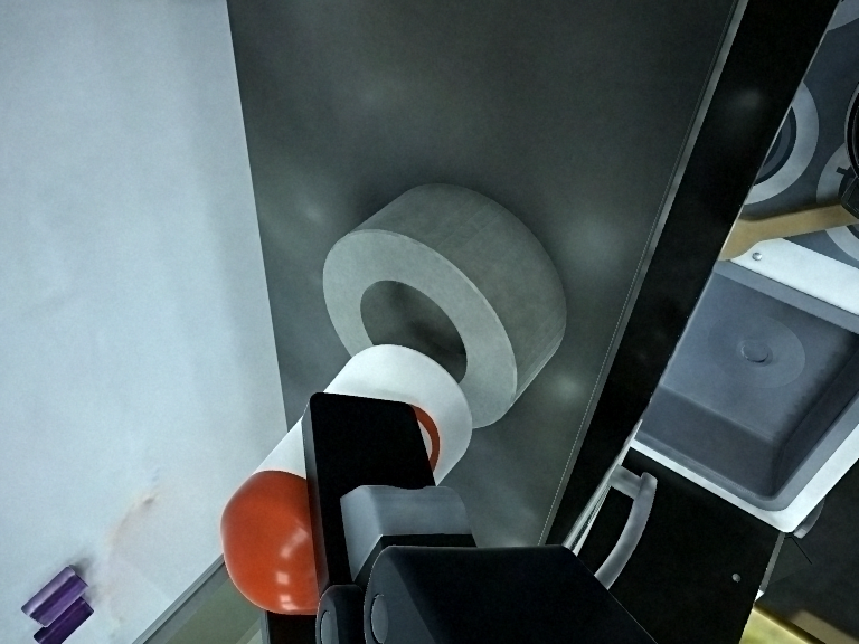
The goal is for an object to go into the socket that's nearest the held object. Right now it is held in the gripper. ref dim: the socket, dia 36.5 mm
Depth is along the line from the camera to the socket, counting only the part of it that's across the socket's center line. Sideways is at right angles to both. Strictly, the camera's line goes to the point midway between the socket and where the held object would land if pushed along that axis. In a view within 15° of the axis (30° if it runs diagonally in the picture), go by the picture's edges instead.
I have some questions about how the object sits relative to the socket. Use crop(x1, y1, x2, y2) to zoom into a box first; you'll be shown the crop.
crop(140, 144, 640, 644)
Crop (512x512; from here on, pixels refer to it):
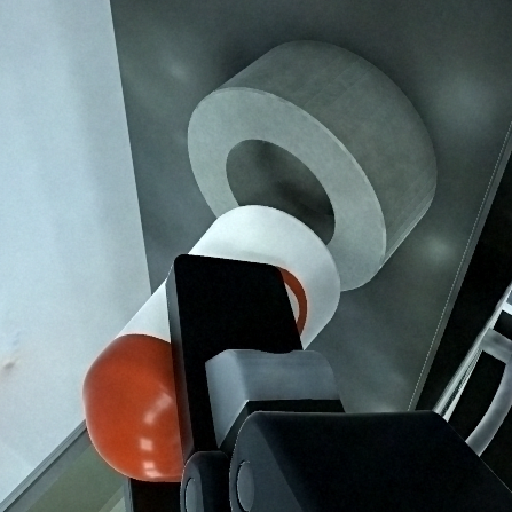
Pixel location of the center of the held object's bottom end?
[273, 268]
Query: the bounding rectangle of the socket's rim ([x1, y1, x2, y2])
[226, 139, 335, 251]
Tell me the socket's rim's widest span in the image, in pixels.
135
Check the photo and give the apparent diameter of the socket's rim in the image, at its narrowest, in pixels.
78
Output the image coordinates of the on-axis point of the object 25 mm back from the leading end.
[220, 331]
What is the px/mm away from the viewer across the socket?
2.1
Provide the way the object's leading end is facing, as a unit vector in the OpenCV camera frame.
[0.42, -0.43, 0.80]
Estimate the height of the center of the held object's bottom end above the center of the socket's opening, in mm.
22.3
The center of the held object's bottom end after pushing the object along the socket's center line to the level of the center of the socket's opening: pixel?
[325, 214]
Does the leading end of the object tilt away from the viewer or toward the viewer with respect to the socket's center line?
away
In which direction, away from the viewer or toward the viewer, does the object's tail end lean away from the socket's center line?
toward
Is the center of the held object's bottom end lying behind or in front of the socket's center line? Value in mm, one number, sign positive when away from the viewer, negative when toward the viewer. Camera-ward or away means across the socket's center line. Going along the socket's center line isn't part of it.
-9.5
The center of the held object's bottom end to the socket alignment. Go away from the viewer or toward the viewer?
away
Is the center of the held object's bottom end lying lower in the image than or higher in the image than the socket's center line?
lower
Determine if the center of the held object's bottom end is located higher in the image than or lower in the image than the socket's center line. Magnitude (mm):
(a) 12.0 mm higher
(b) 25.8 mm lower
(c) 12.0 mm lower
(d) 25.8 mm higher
c
